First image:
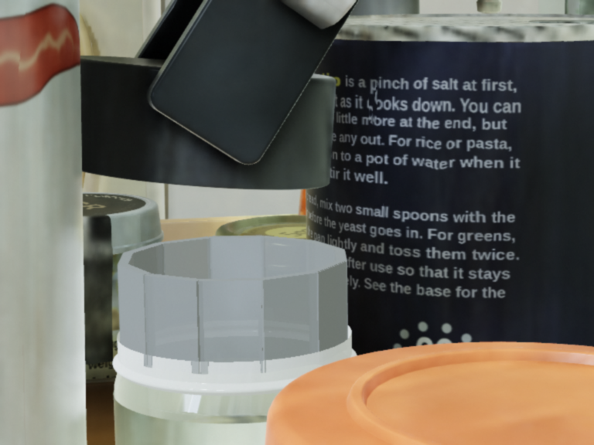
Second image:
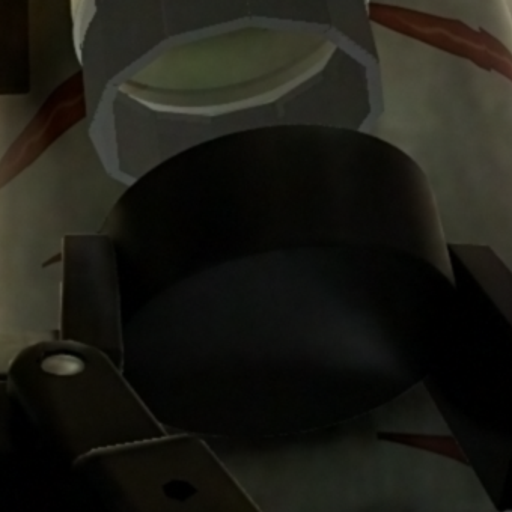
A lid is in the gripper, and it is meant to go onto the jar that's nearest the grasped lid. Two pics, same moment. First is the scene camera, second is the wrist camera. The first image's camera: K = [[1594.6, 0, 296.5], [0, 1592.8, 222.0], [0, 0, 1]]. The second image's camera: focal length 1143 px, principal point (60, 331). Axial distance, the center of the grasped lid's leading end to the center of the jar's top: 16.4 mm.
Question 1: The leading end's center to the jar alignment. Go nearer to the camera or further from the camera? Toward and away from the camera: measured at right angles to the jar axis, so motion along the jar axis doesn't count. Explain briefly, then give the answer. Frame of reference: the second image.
The second image: leading end at (262, 241), jar at (237, 123)
The first image: leading end at (194, 173), jar at (232, 255)
Let g be the gap along the axis, d the offset away from the second image's camera, and s the offset to the right in the second image
s ≈ 0.9 mm
In the second image it looks 17.8 mm out along the axis: 0.79 g + 0.61 d = 17.8
In the first image it looks -6.8 mm across the axis (right is positive): -0.91 d + 0.41 s = -6.8
Solving: g = 16.4 mm, d = 7.9 mm
So: nearer
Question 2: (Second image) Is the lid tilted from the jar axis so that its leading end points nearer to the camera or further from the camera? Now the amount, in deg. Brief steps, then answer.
If it were straight, the lid would be seen about 58° from end-on
It's seen about 52° from end-on
Its tail end leans 58 - 52 = 6° nearer to the camera, so its leading end points further from the camera
So: 6° further
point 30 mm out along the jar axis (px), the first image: (230, 97)
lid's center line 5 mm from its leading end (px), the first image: (196, 146)
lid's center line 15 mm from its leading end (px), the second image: (276, 325)
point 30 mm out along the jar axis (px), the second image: (264, 296)
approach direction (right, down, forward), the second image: [-0.05, -0.88, 0.48]
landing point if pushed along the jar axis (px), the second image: (248, 153)
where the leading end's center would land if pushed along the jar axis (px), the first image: (196, 259)
